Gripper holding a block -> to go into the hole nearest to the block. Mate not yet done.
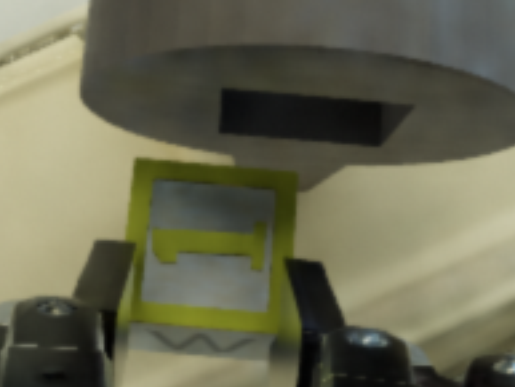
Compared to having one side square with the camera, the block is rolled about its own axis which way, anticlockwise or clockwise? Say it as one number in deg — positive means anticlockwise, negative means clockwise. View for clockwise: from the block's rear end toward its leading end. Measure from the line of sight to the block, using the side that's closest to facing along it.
0
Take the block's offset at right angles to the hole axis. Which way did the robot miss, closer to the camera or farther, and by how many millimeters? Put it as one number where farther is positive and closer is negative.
+14.7 mm
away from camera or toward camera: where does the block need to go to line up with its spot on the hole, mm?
toward camera, 14.7 mm
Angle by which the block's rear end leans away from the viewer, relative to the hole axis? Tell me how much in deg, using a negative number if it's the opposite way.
-10
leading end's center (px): [213, 192]
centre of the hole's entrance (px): [308, 120]
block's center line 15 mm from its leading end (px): [206, 268]
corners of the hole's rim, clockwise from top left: [221, 88], [416, 105], [379, 147], [218, 133]
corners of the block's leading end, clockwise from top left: [134, 157], [298, 172], [280, 223], [140, 210]
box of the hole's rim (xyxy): [218, 88, 416, 147]
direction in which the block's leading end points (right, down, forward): [0.08, -0.96, 0.26]
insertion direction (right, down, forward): [0.08, -0.99, 0.09]
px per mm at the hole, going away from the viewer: 1.4
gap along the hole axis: 11.8 mm
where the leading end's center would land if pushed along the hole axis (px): [218, 131]
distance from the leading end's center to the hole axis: 22.1 mm
